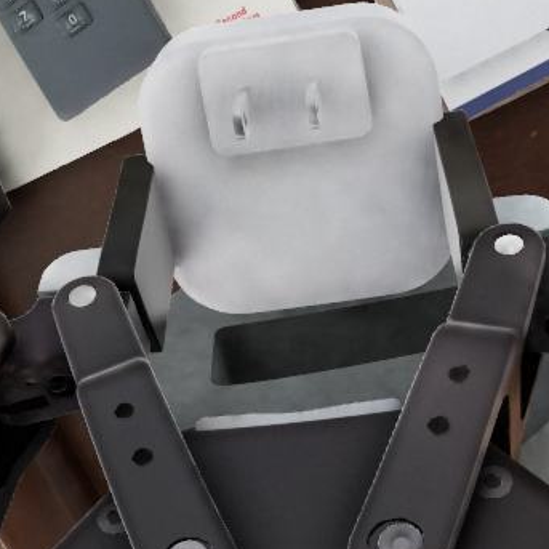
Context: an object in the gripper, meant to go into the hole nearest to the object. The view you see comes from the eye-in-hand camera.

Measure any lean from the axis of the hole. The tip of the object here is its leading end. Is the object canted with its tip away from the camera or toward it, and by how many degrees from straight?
Tip toward the camera, 3°
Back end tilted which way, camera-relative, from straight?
Away from the camera.
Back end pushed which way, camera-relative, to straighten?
Toward the camera.
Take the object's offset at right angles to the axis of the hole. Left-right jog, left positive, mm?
-3.8 mm
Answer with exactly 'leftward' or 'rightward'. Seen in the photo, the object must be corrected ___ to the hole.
rightward
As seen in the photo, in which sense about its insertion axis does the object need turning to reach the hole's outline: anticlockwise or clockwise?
anticlockwise
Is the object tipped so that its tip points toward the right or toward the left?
Its tip points toward the left.
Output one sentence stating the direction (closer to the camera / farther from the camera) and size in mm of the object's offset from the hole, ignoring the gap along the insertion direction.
The object is 3.0 mm farther from the camera.
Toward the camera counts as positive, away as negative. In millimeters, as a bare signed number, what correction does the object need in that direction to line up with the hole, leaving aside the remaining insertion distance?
3.0
